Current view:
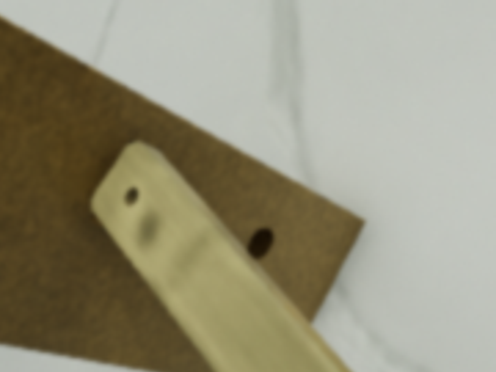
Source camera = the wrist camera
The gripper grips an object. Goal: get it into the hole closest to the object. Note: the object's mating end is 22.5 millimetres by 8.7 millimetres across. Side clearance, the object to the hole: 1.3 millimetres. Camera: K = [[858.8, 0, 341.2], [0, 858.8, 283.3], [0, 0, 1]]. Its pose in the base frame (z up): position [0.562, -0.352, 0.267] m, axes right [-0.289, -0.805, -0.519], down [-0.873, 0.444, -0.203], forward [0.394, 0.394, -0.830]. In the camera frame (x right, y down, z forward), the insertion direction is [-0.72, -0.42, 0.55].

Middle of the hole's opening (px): (125, 185)
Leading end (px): (120, 173)
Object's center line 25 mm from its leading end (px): (163, 225)
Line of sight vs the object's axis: 39 deg
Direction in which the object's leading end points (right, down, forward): [-0.57, -0.58, 0.59]
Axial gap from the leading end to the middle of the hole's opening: 0.3 cm
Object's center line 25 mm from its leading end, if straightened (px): (179, 209)
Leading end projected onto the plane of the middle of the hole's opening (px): (115, 170)

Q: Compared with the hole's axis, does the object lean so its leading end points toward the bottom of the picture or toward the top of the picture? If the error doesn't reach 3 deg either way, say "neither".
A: Up

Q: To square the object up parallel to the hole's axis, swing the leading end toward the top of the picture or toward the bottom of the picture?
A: Down

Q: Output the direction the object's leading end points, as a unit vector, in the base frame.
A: [0.90, 0.43, -0.08]

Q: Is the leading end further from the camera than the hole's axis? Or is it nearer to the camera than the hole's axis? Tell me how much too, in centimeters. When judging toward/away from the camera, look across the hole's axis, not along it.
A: 0.6 cm nearer

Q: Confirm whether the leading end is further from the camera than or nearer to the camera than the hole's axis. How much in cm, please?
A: 0.6 cm nearer

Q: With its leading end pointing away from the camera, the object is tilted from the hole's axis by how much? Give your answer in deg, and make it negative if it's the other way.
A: 3

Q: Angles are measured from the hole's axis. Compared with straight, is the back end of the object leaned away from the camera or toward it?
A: Toward the camera

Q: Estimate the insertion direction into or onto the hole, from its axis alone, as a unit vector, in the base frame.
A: [0.79, 0.61, 0.00]
